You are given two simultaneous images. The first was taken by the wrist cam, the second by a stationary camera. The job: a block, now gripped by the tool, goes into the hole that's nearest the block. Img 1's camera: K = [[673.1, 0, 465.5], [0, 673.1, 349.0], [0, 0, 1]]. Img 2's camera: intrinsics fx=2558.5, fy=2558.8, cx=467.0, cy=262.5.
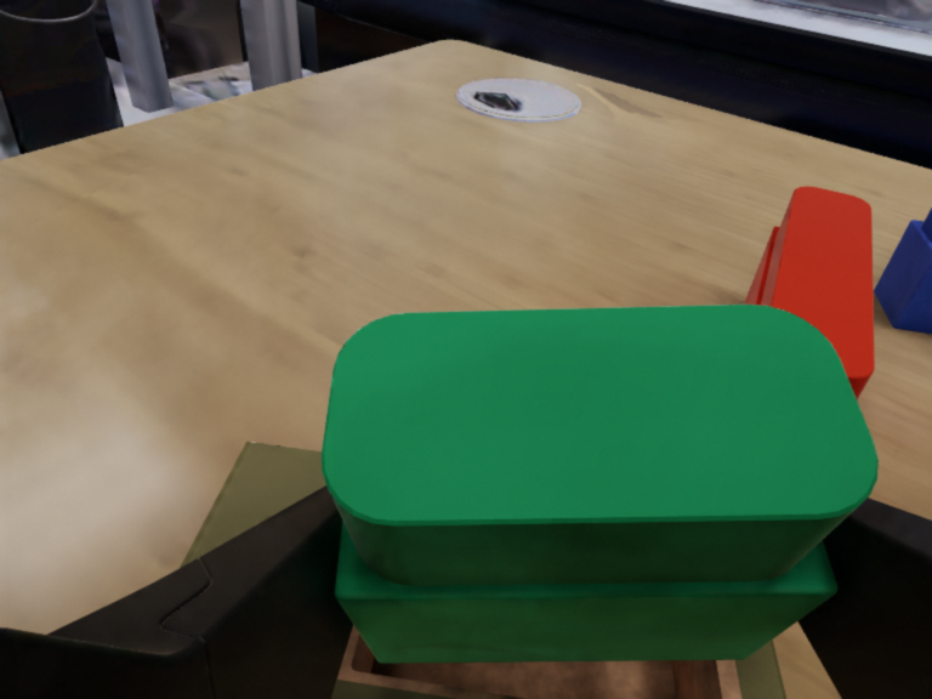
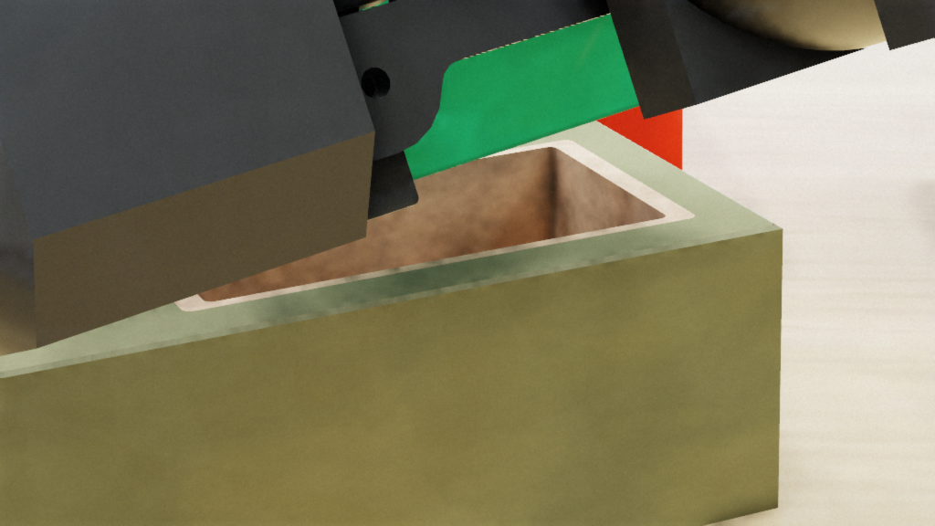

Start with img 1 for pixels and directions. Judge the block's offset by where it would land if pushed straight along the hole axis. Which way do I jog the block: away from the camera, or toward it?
away
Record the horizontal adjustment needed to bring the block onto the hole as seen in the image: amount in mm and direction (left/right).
0.9 mm left
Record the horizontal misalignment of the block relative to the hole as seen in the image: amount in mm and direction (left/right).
0.9 mm right
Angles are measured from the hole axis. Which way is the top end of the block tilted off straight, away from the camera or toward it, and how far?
Toward the camera, 16.0 degrees
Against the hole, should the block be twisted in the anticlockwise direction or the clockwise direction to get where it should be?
clockwise
